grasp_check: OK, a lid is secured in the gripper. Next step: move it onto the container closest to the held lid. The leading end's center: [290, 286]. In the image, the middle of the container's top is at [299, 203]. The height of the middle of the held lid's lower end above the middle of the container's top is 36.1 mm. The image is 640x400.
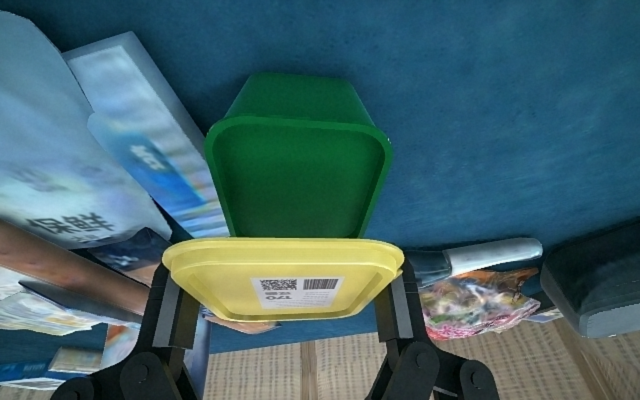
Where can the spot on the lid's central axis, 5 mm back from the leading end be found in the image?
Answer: [290, 298]
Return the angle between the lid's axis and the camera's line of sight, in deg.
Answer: 75°
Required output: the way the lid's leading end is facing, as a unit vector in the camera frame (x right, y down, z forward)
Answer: [-0.04, -0.85, 0.52]
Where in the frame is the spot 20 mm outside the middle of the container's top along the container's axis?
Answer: [299, 240]
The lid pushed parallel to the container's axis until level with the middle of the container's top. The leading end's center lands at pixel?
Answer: [292, 215]
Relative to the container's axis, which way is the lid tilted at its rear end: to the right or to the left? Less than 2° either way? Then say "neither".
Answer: neither
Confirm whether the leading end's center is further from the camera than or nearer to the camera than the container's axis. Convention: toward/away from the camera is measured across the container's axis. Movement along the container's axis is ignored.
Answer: Further
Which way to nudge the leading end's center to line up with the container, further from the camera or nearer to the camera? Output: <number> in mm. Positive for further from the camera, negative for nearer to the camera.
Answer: -9.7
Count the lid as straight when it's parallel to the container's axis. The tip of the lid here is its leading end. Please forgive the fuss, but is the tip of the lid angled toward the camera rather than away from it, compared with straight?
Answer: Yes
